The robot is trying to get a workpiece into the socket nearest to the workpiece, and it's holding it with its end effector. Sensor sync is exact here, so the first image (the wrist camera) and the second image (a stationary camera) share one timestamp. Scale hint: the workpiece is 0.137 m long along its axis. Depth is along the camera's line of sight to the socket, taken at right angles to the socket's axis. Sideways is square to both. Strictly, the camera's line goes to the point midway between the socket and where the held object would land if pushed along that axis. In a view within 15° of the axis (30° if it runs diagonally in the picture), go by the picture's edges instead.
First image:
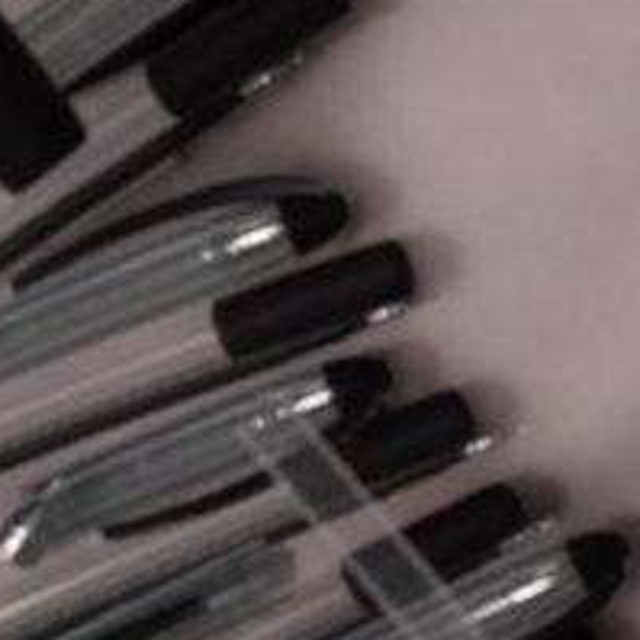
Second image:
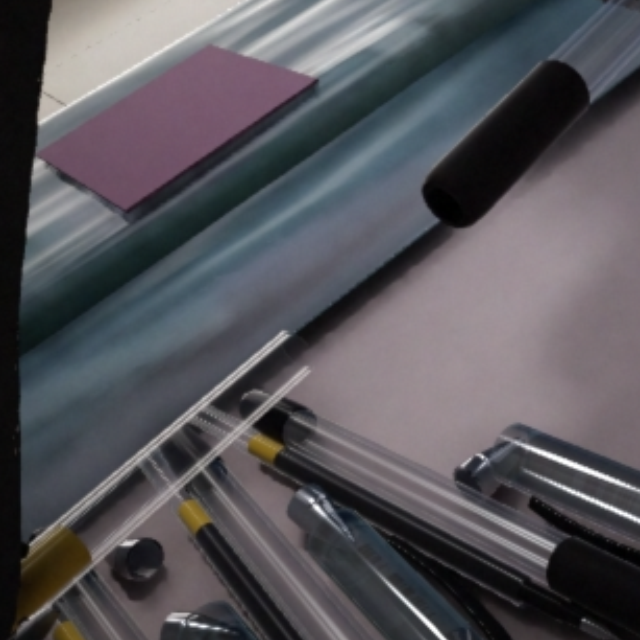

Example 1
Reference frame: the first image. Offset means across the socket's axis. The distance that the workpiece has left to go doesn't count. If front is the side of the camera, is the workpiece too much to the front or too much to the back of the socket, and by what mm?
Too much to the front, 3 mm.

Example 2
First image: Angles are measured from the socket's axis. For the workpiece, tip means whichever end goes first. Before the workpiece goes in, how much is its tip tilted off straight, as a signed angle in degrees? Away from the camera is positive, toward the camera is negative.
+11.7°

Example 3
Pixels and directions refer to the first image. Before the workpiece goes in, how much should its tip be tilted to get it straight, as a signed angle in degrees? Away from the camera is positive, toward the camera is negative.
-11.7°
